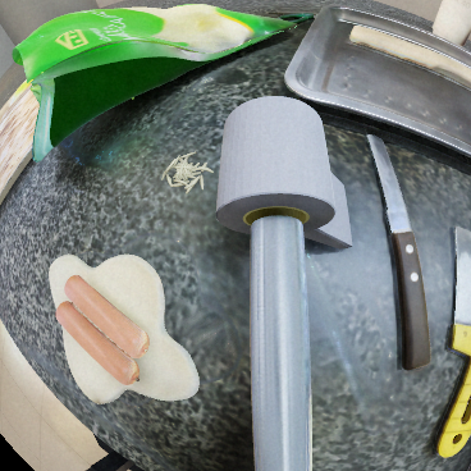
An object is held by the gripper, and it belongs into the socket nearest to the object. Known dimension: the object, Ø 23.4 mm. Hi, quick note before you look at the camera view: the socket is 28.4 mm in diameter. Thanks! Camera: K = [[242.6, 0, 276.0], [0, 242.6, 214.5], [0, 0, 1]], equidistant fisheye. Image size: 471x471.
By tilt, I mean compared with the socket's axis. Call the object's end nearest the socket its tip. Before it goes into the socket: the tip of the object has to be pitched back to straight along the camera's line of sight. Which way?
Toward the lens

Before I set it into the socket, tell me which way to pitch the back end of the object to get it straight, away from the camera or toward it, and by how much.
Away from the camera by 5°

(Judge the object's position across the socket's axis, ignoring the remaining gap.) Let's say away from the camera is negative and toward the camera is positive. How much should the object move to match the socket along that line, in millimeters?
-3.5 mm
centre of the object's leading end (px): [276, 226]
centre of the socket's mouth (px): [276, 219]
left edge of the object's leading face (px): [250, 227]
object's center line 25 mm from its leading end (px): [278, 281]
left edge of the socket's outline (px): [245, 220]
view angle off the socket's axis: 70°
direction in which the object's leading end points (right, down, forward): [-0.02, -0.90, 0.44]
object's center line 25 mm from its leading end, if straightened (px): [278, 282]
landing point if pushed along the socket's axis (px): [276, 216]
